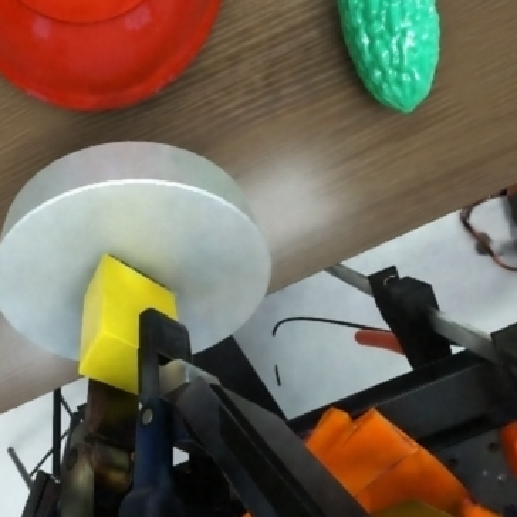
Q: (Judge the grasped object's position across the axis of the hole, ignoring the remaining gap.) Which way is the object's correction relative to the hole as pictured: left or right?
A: Right
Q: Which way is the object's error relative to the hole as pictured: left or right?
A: Left
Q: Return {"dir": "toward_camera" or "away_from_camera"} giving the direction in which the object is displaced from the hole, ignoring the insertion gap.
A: {"dir": "toward_camera"}
